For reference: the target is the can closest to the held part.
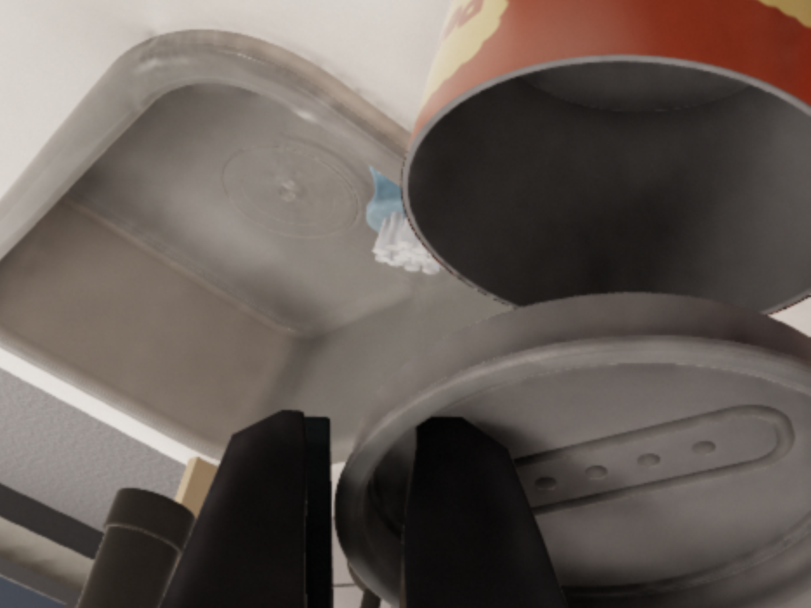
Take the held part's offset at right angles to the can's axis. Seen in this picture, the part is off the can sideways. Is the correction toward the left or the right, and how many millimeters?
Toward the left, 0.8 mm
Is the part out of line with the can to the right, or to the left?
right
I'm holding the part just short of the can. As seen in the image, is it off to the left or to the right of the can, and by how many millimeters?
To the right, 0.8 mm
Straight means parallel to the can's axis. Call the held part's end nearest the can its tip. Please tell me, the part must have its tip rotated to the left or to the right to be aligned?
To the right.
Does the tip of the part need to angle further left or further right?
Further right
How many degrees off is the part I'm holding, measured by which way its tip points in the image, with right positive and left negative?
-14°
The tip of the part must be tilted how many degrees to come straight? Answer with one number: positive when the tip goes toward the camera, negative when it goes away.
+13°
